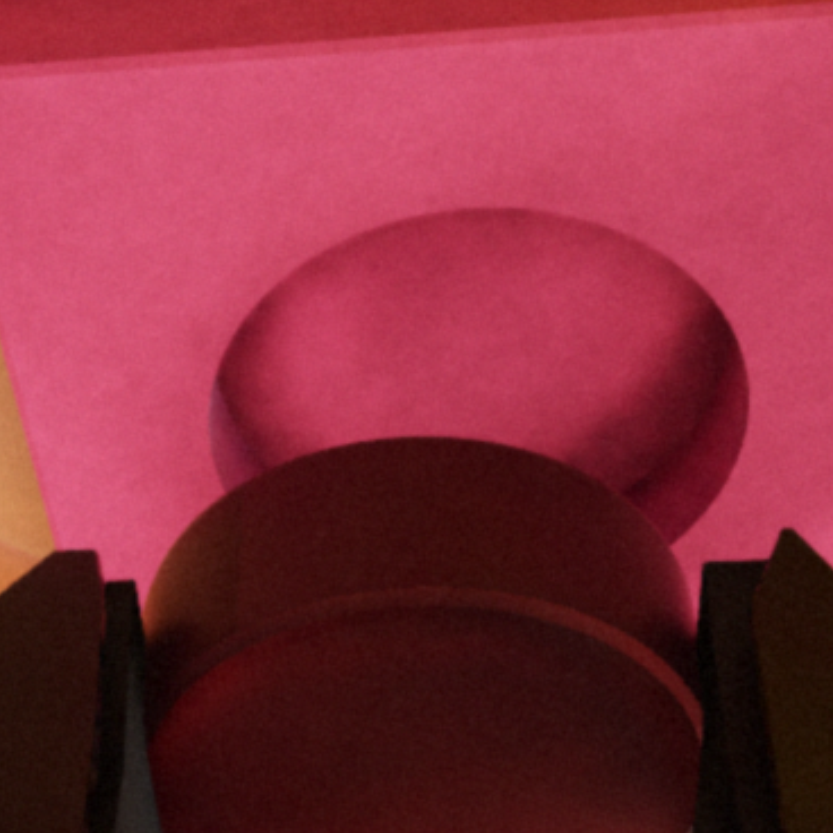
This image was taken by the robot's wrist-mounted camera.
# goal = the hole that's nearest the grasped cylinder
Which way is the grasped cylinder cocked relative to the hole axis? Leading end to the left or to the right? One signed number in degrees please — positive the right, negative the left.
0.7
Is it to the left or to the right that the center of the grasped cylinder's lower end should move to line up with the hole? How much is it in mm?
6.0 mm right
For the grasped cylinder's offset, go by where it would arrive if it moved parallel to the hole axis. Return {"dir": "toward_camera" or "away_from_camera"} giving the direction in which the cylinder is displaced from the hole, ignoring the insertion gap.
{"dir": "away_from_camera"}
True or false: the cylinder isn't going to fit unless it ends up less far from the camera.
True
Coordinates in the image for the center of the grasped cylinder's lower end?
(417, 626)
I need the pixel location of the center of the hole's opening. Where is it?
(479, 429)
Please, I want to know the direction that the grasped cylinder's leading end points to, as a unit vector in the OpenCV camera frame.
[-0.03, -0.68, 0.73]
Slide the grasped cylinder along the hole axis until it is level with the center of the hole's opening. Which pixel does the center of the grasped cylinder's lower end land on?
(410, 481)
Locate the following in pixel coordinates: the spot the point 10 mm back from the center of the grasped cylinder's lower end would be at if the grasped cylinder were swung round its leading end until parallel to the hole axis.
(423, 726)
